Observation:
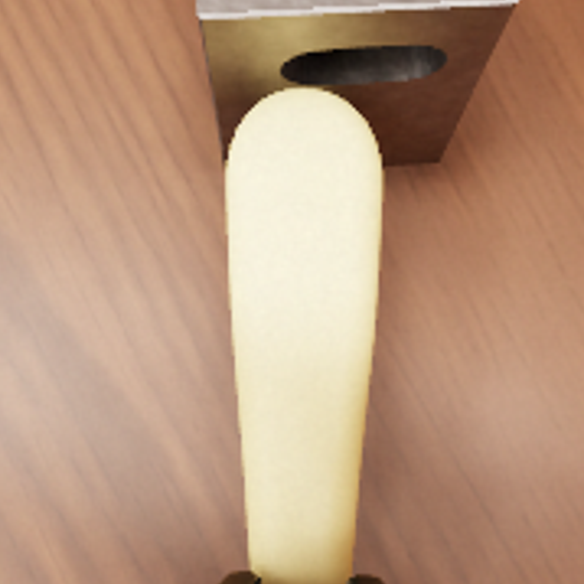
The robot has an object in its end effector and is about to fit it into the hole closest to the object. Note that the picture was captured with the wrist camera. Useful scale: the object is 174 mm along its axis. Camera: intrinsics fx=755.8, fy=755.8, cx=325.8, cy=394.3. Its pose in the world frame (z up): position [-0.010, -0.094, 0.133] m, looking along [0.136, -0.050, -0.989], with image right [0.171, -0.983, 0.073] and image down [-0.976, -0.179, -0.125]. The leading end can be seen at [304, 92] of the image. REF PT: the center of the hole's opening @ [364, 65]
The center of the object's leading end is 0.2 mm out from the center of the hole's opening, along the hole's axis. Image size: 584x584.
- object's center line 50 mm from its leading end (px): [304, 434]
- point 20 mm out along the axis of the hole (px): [379, 203]
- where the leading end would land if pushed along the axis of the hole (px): [304, 91]
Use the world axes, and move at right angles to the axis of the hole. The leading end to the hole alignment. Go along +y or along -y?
-y
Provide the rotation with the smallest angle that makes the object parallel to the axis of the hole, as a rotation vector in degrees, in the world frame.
[0, 0, 5]
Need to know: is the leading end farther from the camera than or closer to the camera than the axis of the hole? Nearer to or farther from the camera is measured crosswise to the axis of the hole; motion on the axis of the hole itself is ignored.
farther
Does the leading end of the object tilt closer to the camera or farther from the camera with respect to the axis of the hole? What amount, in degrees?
farther, 1°
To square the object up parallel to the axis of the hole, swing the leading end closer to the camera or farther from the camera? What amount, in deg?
closer, 1°
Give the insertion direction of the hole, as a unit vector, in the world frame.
[0.96, 0.27, 0.00]
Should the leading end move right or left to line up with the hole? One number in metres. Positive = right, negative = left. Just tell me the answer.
0.009
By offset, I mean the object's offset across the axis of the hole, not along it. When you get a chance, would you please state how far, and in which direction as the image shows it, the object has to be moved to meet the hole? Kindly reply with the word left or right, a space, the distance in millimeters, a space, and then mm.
right 9 mm
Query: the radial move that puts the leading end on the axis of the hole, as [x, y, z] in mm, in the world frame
[2.1, -7.8, 5.9]
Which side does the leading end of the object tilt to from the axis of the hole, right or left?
right
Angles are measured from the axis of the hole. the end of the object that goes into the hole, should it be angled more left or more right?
left
